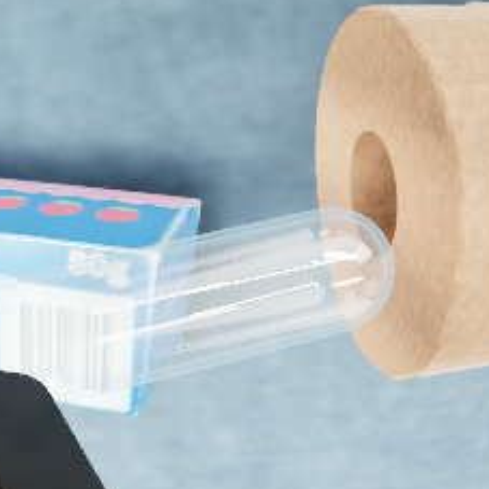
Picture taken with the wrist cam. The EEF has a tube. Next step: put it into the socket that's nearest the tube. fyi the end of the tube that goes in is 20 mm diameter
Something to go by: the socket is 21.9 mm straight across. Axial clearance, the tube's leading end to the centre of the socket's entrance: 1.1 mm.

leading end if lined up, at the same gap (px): [366, 194]
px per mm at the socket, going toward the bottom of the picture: 5.8

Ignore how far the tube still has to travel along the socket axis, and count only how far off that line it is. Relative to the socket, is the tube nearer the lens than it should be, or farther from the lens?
Nearer
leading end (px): [385, 256]

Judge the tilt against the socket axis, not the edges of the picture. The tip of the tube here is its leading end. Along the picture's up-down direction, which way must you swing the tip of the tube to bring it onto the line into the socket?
Downward
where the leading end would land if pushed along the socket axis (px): [391, 256]

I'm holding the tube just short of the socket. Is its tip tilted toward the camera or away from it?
Away from the camera.
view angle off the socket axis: 68 degrees
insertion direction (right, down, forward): [0.99, -0.10, 0.02]
